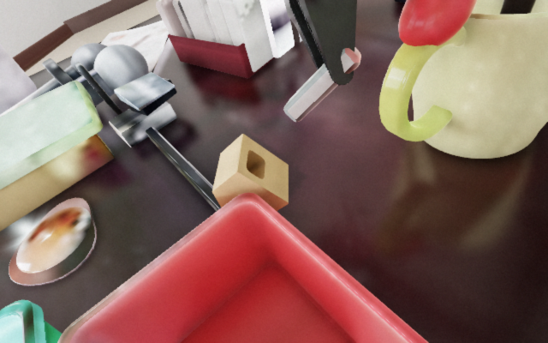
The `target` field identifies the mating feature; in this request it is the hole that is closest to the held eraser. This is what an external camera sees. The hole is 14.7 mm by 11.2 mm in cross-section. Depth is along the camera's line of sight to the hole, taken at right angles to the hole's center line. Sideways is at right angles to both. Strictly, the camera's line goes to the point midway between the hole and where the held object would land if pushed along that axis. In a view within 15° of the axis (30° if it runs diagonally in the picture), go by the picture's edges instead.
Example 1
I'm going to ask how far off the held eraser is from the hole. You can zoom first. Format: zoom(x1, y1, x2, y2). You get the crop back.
zoom(190, 30, 390, 230)
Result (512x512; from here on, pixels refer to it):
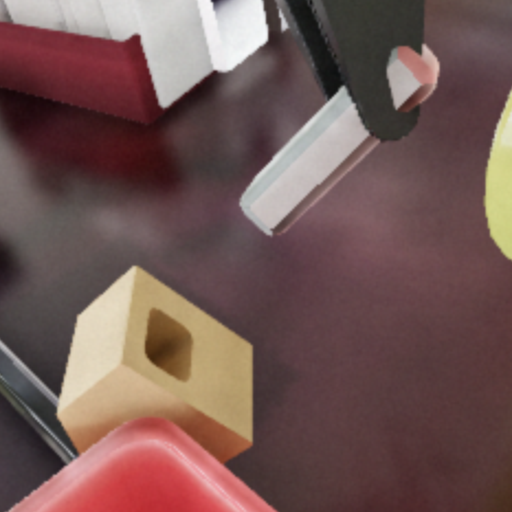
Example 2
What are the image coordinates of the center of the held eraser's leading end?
(260, 212)
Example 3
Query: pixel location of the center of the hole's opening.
(169, 344)
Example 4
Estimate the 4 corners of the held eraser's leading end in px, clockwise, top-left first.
(250, 182), (285, 217), (271, 244), (232, 208)
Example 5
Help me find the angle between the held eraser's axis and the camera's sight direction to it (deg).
65
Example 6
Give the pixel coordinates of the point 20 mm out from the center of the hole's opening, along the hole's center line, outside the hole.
(242, 287)
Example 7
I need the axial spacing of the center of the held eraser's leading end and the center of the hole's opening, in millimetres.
30.0
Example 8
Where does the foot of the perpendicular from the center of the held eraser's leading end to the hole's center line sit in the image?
(284, 255)
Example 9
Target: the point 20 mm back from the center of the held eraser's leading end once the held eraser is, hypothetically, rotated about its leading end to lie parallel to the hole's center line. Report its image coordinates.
(350, 137)
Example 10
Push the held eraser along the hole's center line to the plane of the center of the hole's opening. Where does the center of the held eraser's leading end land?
(149, 305)
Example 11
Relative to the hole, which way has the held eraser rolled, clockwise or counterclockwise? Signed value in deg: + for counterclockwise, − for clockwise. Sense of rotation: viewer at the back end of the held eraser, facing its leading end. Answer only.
-19
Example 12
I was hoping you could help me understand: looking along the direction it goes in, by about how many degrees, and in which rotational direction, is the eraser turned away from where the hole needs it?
19° clockwise
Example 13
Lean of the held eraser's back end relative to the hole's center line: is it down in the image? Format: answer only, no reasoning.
No
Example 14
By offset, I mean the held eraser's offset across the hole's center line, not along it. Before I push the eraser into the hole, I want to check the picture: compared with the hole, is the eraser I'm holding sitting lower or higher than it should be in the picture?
higher
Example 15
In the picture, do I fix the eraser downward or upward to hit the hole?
Fix it downward in the picture.
